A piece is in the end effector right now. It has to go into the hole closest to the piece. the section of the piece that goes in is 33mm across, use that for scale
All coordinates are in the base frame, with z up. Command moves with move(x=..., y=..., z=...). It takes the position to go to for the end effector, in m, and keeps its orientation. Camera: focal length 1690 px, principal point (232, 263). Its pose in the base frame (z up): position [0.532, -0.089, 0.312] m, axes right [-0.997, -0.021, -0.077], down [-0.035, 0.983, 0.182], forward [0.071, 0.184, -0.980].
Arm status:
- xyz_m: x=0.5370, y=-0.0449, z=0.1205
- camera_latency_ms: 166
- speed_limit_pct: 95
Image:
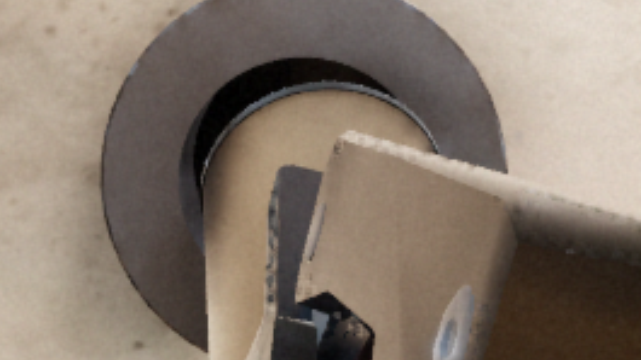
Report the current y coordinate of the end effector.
-0.0449

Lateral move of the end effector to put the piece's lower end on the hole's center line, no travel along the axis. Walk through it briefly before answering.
Now at x=0.5370, y=-0.0449, z=0.1205
Move by x=0.0030, y=-0.0003, z=0.0000
x: 0.5370 + 0.0030 = 0.5400
y: -0.0449 - 0.0003 = -0.0452
z: 0.1205 + 0.0000 = 0.1205
=> move(x=0.5400, y=-0.0452, z=0.1205)

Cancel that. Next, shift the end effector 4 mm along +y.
move(x=0.5370, y=-0.0409, z=0.1205)

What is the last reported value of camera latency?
166 ms
